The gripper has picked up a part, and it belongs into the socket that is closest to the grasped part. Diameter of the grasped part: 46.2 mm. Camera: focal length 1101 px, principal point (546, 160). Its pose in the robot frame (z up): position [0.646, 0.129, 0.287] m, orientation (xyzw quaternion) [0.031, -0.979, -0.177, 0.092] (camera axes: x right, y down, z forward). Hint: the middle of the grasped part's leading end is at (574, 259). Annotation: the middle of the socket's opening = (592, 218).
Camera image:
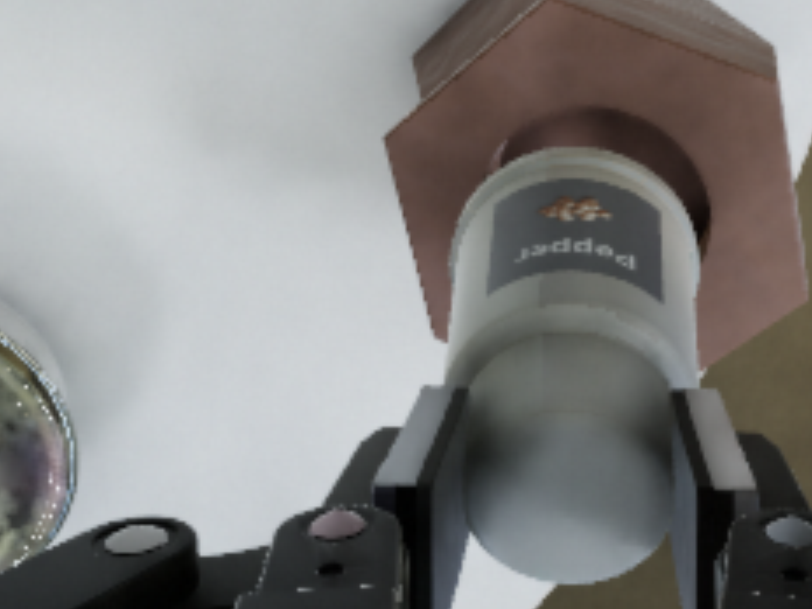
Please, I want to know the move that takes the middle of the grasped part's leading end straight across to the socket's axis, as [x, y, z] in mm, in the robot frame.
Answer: [-0.5, 0.4, 0.2]
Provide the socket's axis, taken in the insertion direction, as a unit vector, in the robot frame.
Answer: [-0.34, 0.00, -0.94]
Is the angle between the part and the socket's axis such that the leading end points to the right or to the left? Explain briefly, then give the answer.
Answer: Leading end at (574, 259)
50 mm back along its center line: (570, 412)
If it were straight, that would be at (521, 397)
The difference has a component of 50.3 px to the right
At about 6.83 px/mm, that's 50.3 / 6.83 = 7.4 mm
Its back end leans asin(7.4 / 50) = 9° that way, so its leading end points to the left
So: Left
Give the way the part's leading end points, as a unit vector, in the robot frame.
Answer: [-0.20, -0.03, -0.98]
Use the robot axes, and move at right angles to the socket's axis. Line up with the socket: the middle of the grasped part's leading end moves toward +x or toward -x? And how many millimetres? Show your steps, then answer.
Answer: Move to the right ≈ 0.6 mm, along [-0.92, 0.22, 0.34]
Move further from the camera ≈ 0.3 mm, along [0.21, 0.97, -0.08]
x: 0.6 × -0.92 + 0.3 × 0.21 = -0.5 mm
So: -x, 0.5 mm
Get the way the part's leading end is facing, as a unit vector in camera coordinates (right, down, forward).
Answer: [0.04, -0.37, 0.93]
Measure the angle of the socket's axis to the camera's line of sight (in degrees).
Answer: 23°
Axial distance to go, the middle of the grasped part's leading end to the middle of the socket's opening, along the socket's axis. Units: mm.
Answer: 21.9 mm
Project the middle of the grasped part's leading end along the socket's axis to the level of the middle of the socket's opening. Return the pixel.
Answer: (590, 216)
